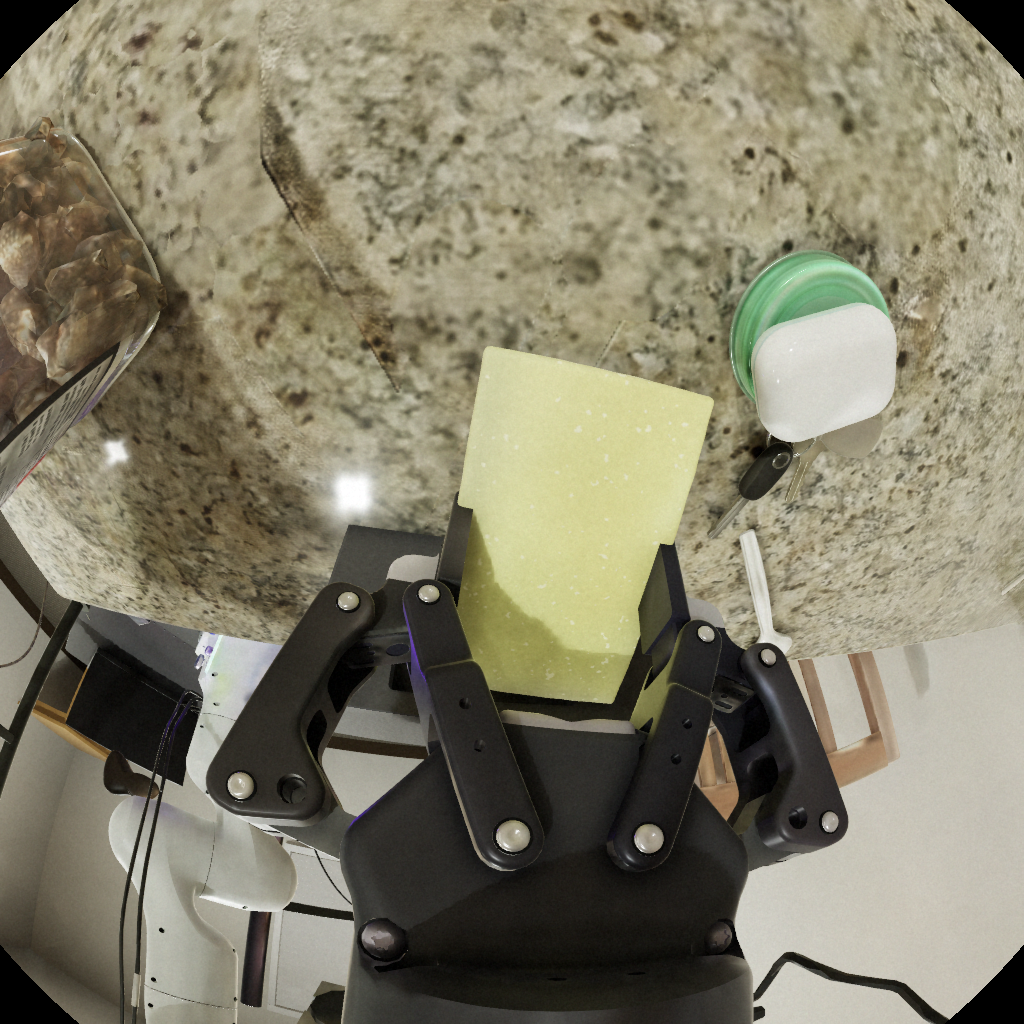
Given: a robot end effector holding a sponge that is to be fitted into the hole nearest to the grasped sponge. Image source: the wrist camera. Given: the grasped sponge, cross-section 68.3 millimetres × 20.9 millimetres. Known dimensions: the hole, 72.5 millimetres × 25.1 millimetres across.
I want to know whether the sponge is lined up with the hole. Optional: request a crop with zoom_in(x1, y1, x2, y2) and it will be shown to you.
zoom_in(350, 300, 890, 840)
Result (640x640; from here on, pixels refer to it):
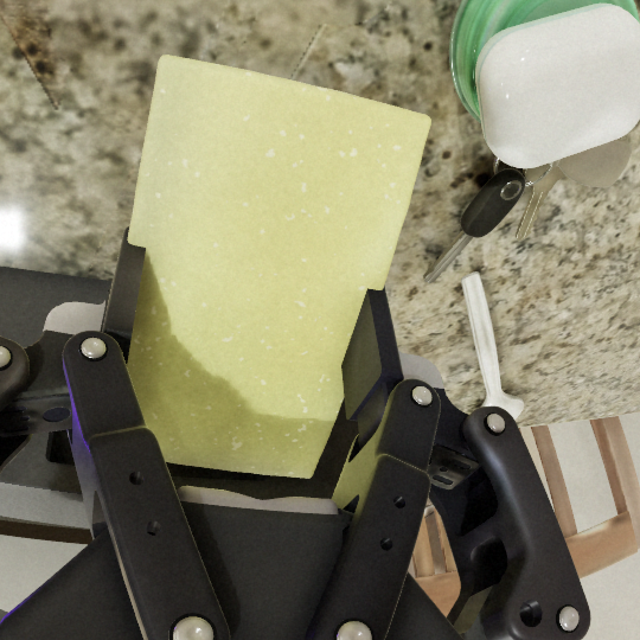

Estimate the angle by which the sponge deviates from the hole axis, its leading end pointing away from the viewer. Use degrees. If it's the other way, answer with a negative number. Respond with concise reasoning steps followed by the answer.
If it were straight, the sponge would be seen about 29° from end-on
It's seen about 51° from end-on
Its tail end leans 51 - 29 = 22° away from the viewer, so its leading end points toward the viewer
Final answer: -22

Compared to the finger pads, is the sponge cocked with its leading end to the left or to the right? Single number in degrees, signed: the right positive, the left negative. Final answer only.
0

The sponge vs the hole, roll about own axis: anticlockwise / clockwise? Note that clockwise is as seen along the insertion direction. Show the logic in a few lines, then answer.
Across its leading end, its midline runs from (101, 433) to (306, 461)
Matched to the hole, that would run from (100, 437) to (305, 456)
So it's rolled about 4° clockwise
Final answer: Clockwise

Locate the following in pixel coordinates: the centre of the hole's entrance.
(160, 440)

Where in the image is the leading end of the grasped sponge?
(206, 449)

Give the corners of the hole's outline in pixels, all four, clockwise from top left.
(55, 395), (264, 417), (269, 481), (44, 461)

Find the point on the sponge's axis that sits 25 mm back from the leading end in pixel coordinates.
(223, 387)

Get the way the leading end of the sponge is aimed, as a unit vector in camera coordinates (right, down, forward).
[-0.19, 0.93, 0.33]

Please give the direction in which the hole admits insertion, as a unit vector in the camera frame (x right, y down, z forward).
[-0.17, 0.73, 0.66]

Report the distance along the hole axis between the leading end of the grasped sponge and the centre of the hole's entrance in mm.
4.1 mm

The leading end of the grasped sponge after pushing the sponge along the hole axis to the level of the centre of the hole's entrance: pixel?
(203, 455)

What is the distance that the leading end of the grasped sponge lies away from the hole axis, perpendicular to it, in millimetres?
15.1 mm
